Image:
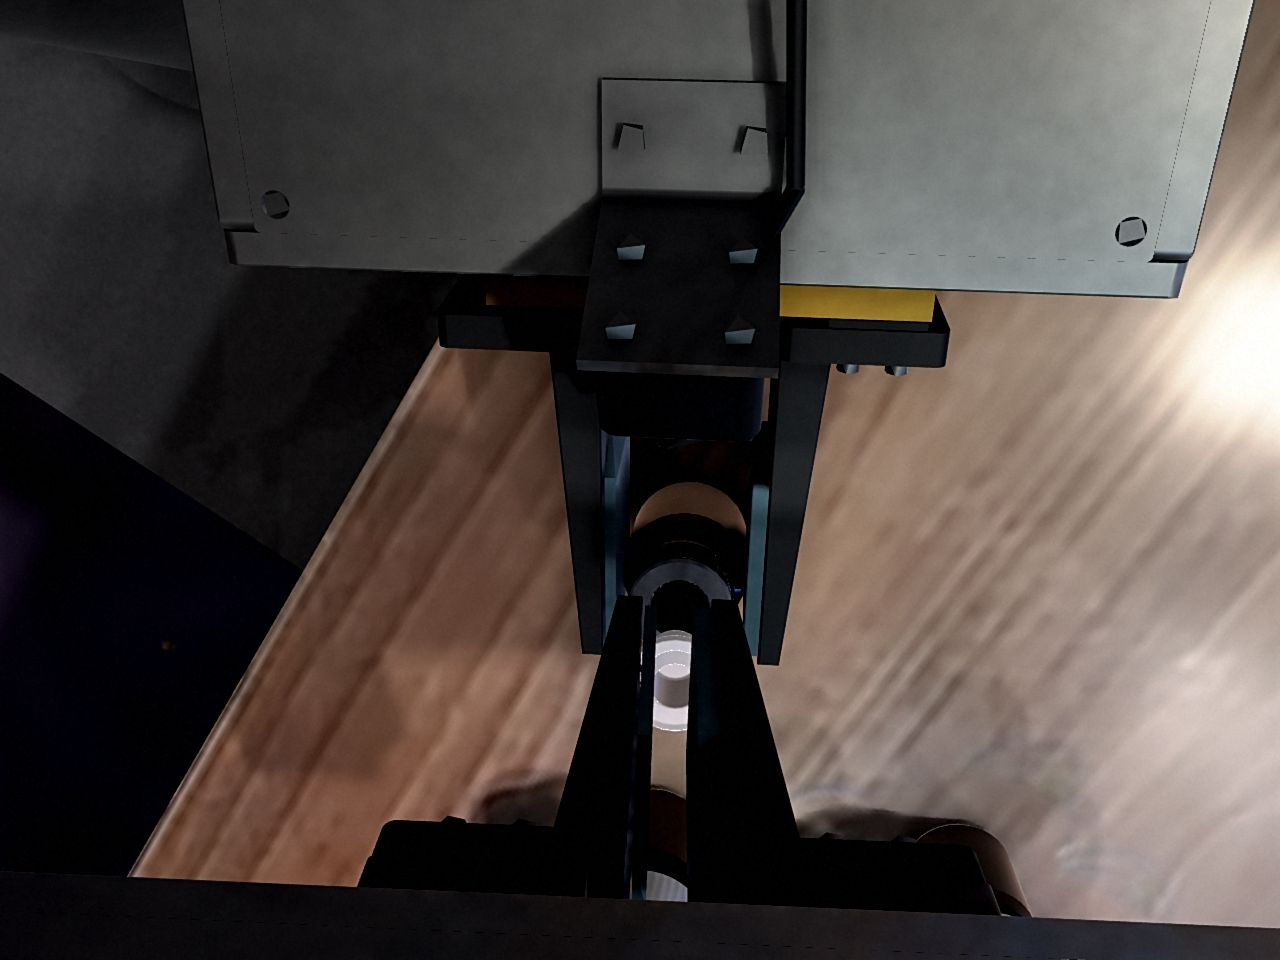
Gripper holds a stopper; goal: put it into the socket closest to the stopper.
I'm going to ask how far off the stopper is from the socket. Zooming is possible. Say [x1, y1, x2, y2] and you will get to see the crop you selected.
[590, 480, 790, 680]
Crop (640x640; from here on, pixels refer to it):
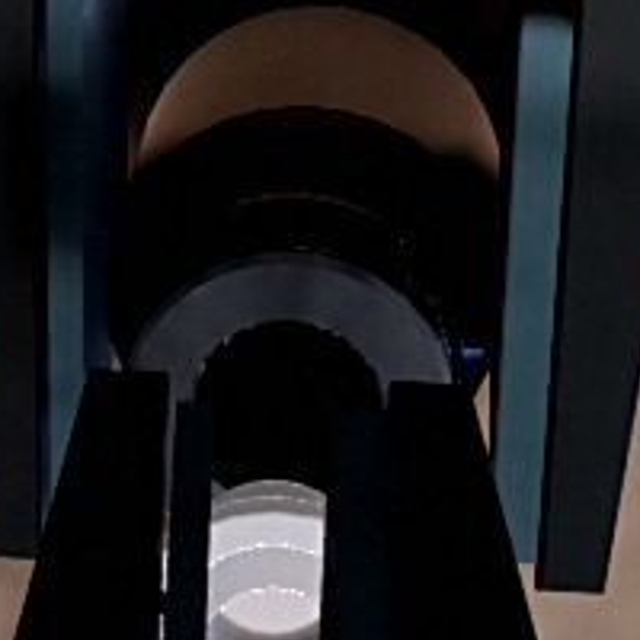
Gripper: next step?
Swing the stopper's back end 3 degrees left, pivoting on its leading end. Shift the stopper 6.3 mm towards the camera. Then slide it straight in.
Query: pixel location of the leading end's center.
(273, 561)
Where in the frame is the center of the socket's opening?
(286, 416)
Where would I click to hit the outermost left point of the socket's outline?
(191, 402)
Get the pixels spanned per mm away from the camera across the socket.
16.4
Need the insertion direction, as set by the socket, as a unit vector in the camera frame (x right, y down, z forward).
[0.09, -0.26, 0.96]
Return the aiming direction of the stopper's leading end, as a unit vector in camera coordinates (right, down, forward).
[0.03, -0.28, 0.96]
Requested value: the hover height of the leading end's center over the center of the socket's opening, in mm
6.0
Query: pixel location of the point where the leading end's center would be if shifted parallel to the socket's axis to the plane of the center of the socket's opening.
(279, 518)
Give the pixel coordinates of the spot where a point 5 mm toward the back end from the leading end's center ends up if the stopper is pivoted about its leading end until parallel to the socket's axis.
(268, 598)
